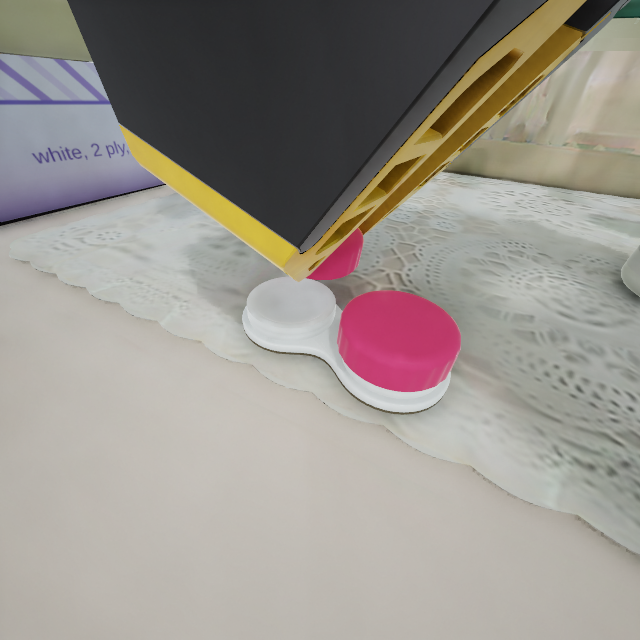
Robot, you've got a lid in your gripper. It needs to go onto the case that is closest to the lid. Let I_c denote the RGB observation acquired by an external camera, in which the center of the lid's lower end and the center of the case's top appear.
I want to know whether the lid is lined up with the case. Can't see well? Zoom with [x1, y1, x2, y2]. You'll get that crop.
[200, 170, 410, 380]
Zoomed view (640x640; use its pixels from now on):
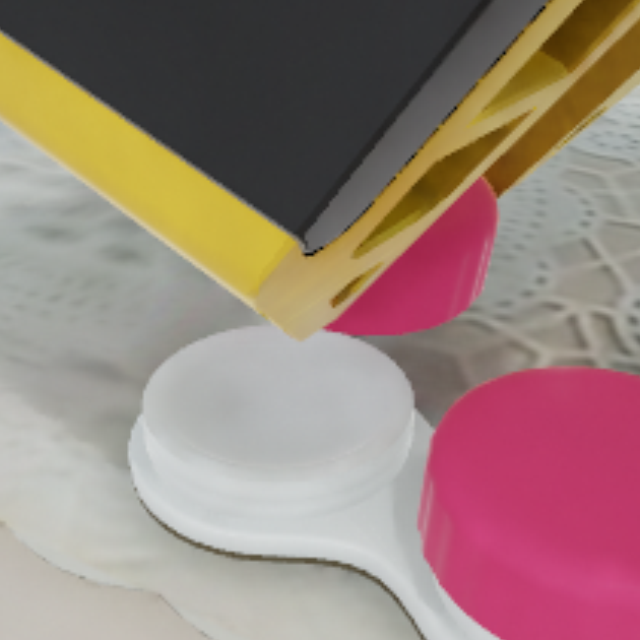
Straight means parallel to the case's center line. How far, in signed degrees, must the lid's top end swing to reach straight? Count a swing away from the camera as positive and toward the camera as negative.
+5°
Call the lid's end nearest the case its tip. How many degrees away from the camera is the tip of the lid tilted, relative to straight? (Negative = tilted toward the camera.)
5°
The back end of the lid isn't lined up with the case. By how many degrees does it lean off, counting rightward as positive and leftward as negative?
+5°
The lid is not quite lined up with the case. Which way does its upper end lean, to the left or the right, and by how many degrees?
To the right, 5°
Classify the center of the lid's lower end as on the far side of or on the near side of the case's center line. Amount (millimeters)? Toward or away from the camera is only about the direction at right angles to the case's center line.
far side, 12.4 mm
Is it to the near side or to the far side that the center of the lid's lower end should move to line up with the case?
near side
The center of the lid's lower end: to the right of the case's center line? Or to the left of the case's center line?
right
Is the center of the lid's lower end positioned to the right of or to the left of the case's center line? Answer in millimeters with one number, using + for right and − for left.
6.8
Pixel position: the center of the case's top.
[279, 391]
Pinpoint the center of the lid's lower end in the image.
[348, 253]
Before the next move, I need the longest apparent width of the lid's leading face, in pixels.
280 px
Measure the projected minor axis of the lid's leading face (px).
146 px
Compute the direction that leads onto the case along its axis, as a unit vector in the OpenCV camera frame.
[-0.04, 0.77, 0.63]
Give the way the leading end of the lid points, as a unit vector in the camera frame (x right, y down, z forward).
[-0.14, 0.71, 0.69]
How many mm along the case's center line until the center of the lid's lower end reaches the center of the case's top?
8.6 mm
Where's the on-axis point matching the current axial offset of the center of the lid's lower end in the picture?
[277, 313]
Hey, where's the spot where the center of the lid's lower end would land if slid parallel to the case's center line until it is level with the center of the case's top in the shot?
[345, 326]
